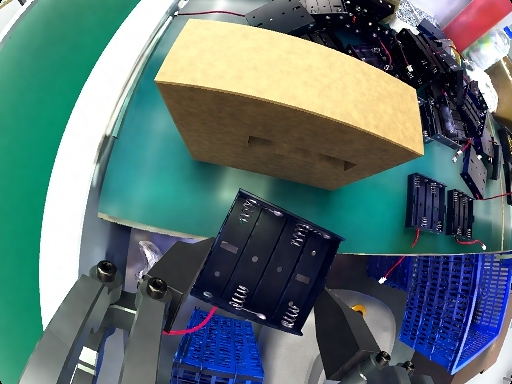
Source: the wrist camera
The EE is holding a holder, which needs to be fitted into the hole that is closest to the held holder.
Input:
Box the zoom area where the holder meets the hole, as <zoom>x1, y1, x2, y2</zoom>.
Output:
<zoom>180, 74, 490, 384</zoom>
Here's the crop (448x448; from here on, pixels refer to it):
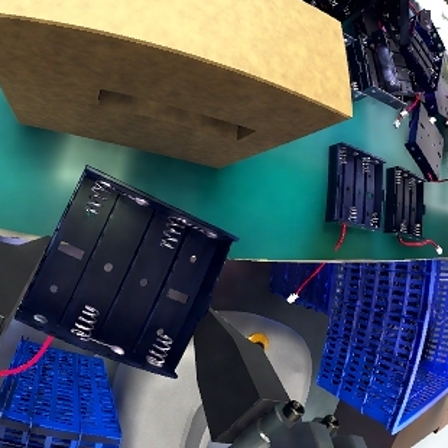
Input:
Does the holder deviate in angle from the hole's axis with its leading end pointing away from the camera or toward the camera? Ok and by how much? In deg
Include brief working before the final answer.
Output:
If it were straight, the holder would be seen about 84° from end-on
It's seen about 79° from end-on
Its back end leans 84 - 79 = 5° toward the camera, so its leading end points away from the camera
Final answer: Away, 5°
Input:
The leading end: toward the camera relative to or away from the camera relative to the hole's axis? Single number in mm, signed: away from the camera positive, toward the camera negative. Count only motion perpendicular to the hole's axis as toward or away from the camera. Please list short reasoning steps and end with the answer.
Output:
Leading end at x=162, y=204, hole at x=177, y=116
Gap along the axis ≈ 34.7 mm
Pushed straight in, it lands at x=176, y=116
Its miss has a component of 0.4 px away from the camera
Scale that way ≈ 0.94 px/mm
Offset = 0.4 / 0.94 = 0.4 mm
Final answer: 0.4
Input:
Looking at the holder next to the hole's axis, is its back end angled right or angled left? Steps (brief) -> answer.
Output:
Leading end at x=162, y=204
50 mm back along its center line: x=106, y=327
If it were straight, that would be at x=136, y=333
The difference has a component of 30.0 px left
At about 2.73 px/mm, that's 30.0 / 2.73 = 11.0 mm
Its back end leans asin(11.0 / 50) = 13° that way, so its leading end points right
Final answer: Left
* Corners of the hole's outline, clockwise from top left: x=100, y=88, x=257, y=130, x=237, y=140, x=96, y=104
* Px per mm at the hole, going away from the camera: 0.9
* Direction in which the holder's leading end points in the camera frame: [0.42, -0.88, 0.22]
